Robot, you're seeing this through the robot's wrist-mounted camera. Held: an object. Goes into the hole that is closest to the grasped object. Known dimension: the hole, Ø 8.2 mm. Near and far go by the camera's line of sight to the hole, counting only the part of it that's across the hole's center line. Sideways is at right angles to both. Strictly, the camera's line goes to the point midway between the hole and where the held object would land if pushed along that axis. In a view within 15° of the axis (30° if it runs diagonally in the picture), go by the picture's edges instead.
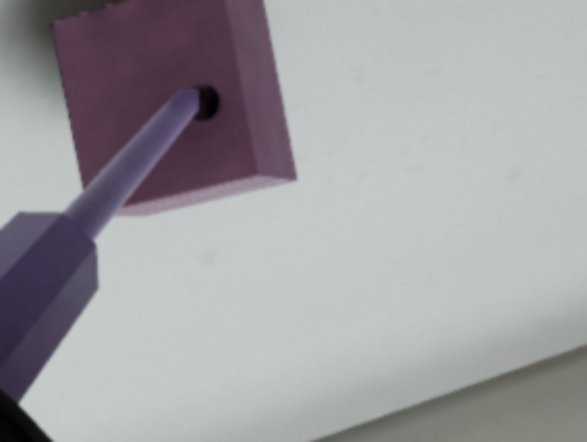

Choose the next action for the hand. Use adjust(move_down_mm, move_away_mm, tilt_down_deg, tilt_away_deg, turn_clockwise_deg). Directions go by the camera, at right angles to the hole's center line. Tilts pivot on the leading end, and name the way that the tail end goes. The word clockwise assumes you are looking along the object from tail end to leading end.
adjust(1.5, -1.2, -12, 14, 0)
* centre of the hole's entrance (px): (202, 102)
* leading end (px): (194, 92)
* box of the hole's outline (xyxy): [184, 83, 219, 120]
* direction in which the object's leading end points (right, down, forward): [0.24, -0.40, 0.89]
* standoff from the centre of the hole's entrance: 3.3 mm
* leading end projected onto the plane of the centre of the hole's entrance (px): (199, 94)
